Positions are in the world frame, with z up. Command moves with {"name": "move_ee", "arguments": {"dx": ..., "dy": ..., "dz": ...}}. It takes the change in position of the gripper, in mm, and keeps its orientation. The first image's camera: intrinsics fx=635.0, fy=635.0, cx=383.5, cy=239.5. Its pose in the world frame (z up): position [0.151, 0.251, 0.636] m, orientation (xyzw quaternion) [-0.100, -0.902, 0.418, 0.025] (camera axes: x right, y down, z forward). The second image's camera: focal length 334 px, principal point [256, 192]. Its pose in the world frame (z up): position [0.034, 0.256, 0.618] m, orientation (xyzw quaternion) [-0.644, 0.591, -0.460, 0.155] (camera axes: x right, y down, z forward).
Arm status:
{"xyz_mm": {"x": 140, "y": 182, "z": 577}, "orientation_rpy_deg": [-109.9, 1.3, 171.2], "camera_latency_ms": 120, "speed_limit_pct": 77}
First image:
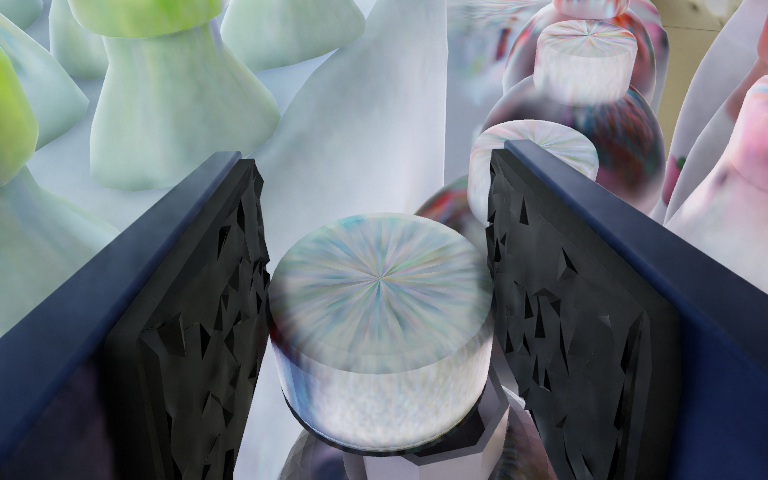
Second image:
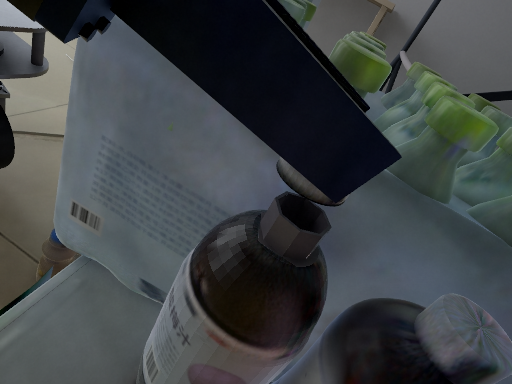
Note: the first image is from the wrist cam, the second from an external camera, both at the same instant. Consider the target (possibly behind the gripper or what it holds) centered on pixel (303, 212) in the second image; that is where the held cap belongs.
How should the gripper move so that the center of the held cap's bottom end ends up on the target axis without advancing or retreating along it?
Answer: {"name": "move_ee", "arguments": {"dx": -8, "dy": -1, "dz": 0}}
